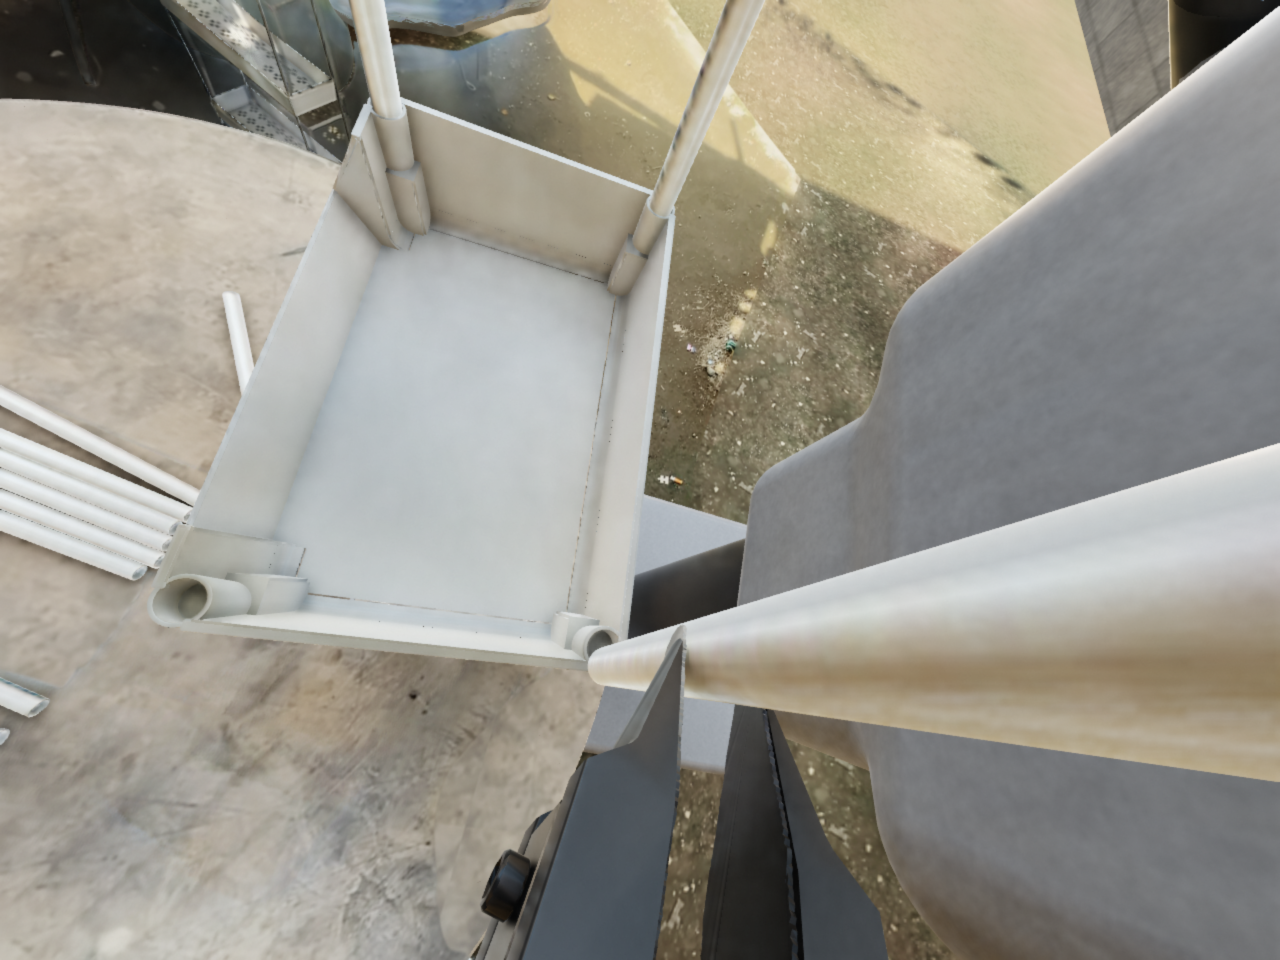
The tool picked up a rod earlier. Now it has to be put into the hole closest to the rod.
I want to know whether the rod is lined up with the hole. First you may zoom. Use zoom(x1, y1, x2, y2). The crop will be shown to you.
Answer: zoom(540, 630, 650, 740)
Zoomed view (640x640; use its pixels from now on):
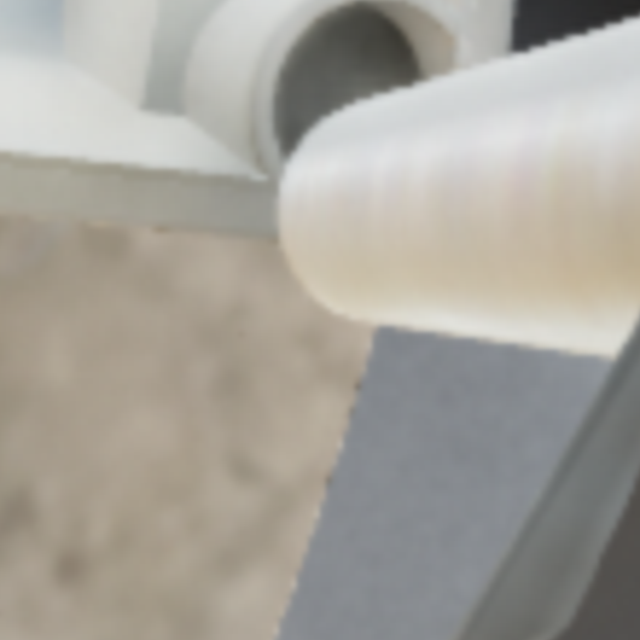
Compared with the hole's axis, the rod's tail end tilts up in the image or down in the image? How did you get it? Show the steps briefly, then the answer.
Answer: Leading end at [379, 209]
50 mm back along its center line: [540, 196]
If it were straight, that would be at [599, 286]
The difference has a component of 90.7 px up in the image
At about 20.59 px/mm, that's 90.7 / 20.59 = 4.4 mm
Its tail end leans asin(4.4 / 50) = 5° that way, so its leading end points down in the image
=> up
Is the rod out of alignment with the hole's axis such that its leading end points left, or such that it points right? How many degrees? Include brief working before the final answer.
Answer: Leading end at [379, 209]
50 mm back along its center line: [540, 196]
If it were straight, that would be at [599, 286]
The difference has a component of 56.9 px left
At about 18.33 px/mm, that's 56.9 / 18.33 = 3.1 mm
Its tail end leans asin(3.1 / 50) = 4° that way, so its leading end points right
=> right, 4°
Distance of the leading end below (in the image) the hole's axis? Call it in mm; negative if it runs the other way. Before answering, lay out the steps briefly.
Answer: Leading end at [379, 209], hole at [373, 106]
Gap along the axis ≈ 12.1 mm
Pushed straight in, it lands at [341, 196]
Its miss has a component of 89.5 px down in the image
Scale that way ≈ 14.56 px/mm
Offset = 89.5 / 14.56 = 6.1 mm
=> 6.1
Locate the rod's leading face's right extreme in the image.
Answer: [481, 206]
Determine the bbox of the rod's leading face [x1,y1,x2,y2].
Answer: [276, 99, 481, 322]
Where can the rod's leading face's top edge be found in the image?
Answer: [380, 99]
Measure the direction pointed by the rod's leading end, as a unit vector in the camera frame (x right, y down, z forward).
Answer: [-0.23, 0.37, 0.90]
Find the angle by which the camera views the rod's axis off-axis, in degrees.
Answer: 10°
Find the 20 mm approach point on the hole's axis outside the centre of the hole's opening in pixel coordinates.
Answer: [441, 119]
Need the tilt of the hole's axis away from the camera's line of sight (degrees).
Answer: 13°
